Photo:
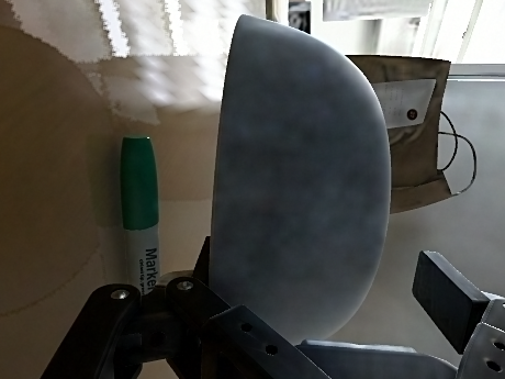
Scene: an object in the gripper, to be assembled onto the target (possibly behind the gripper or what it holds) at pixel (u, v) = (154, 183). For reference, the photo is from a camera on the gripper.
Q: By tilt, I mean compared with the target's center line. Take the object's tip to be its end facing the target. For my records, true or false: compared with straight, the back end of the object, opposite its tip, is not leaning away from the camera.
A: False
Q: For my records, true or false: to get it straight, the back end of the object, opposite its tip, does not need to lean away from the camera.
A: True
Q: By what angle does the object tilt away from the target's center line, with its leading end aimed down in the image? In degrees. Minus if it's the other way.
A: -0.4
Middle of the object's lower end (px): (232, 188)
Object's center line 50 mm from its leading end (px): (322, 196)
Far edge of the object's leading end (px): (240, 189)
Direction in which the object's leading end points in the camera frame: [-1.00, -0.08, 0.02]
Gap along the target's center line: 47 mm
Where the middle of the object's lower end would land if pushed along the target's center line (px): (154, 183)
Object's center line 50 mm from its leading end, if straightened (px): (324, 195)
